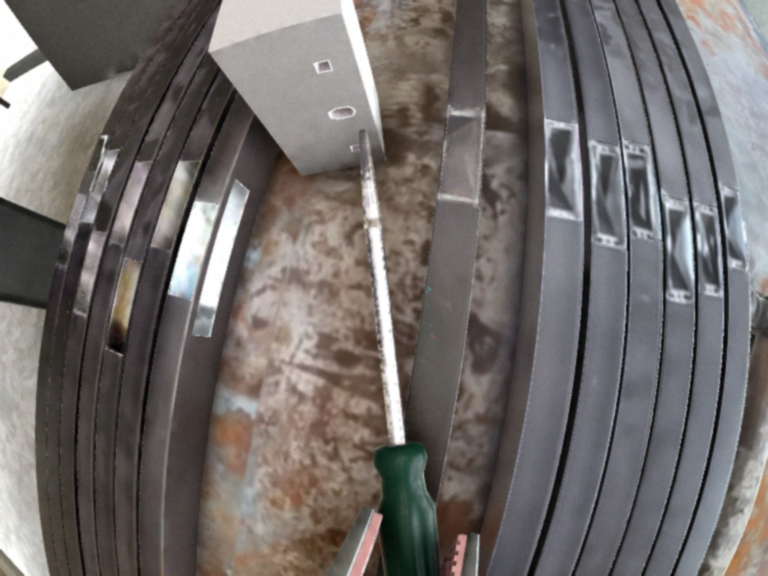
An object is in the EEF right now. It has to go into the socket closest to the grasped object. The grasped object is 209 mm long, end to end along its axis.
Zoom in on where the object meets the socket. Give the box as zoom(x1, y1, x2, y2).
zoom(300, 80, 410, 190)
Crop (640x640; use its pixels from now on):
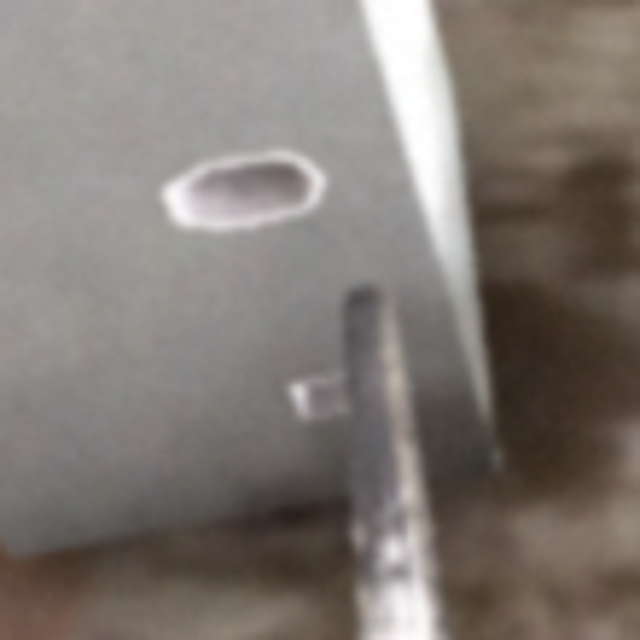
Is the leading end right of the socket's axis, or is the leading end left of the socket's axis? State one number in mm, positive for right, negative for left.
8.5
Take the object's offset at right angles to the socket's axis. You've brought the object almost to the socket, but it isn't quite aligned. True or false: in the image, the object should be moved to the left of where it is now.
True
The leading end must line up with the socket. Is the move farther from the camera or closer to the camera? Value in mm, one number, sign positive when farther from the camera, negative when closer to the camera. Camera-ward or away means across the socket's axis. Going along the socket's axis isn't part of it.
2.9
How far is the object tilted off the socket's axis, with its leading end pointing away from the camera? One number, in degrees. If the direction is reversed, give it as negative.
2
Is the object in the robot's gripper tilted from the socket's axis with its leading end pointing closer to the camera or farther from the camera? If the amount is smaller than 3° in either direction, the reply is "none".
none
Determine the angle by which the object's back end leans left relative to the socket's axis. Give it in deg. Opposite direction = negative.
-1
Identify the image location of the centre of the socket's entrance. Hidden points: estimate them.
[245, 192]
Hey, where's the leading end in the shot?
[366, 288]
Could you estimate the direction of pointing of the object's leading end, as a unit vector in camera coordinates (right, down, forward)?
[-0.11, -0.97, 0.22]
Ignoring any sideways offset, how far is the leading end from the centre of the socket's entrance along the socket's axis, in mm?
12.5 mm
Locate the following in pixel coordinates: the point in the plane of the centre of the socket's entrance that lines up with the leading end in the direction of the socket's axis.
[354, 160]
